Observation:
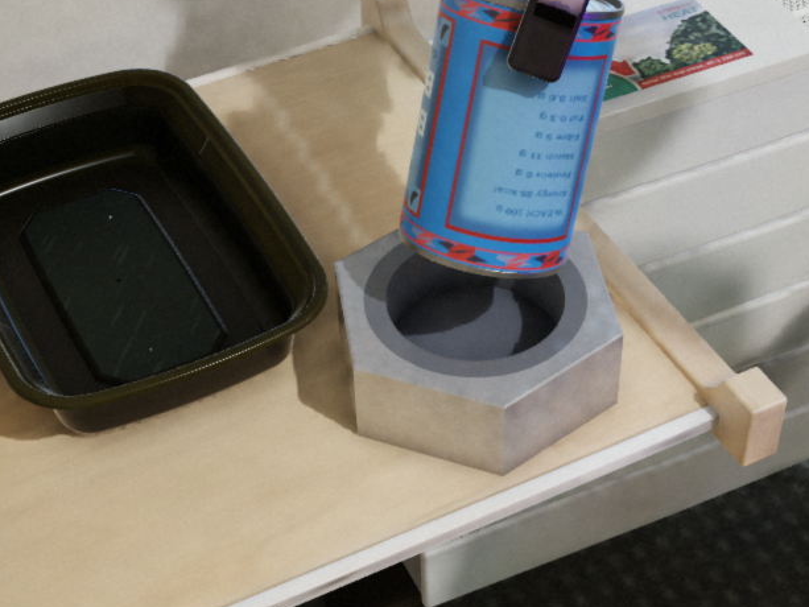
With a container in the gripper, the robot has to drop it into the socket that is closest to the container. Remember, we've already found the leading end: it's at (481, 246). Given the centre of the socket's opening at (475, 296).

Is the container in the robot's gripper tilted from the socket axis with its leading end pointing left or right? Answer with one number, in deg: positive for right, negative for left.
-11

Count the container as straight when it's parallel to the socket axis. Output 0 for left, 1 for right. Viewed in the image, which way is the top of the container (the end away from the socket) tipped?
1
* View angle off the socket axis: 47 degrees
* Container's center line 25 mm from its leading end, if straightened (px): (482, 201)
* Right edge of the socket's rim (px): (565, 297)

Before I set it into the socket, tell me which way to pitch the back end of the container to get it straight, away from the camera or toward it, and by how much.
Toward the camera by 23°
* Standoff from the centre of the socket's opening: 26.1 mm
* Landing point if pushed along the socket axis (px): (481, 290)
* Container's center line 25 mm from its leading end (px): (492, 191)

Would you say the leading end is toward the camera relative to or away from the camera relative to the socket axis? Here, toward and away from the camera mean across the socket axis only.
Away
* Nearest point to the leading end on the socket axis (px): (475, 252)
